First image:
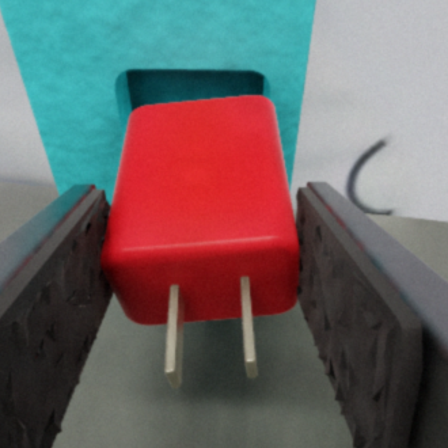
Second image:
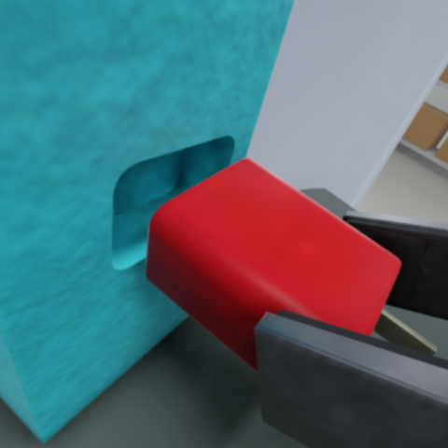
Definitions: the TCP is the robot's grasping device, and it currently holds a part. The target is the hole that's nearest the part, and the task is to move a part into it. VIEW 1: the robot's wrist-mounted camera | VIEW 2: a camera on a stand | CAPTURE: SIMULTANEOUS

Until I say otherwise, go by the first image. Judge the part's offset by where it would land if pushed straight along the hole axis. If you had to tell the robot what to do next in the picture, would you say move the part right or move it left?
I'd say move it left.
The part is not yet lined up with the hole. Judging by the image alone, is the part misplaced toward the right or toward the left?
Toward the right
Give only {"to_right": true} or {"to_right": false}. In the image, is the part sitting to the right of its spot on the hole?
{"to_right": true}
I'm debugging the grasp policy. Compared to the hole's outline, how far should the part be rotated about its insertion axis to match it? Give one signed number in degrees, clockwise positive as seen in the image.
7°
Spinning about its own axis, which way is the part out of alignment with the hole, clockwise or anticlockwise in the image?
It's out anticlockwise.
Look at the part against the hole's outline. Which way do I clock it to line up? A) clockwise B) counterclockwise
A
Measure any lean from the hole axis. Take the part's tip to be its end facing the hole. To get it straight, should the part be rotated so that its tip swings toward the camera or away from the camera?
Away from the camera
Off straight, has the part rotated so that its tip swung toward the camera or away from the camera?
Toward the camera
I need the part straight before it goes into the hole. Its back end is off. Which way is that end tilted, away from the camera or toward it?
Away from the camera.
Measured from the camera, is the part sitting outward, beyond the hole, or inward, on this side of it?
Outward
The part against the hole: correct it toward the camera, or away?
toward the camera
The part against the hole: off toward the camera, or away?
away
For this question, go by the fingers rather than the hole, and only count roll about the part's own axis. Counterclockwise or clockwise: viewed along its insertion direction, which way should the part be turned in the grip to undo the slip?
It should be turned clockwise in the grip.
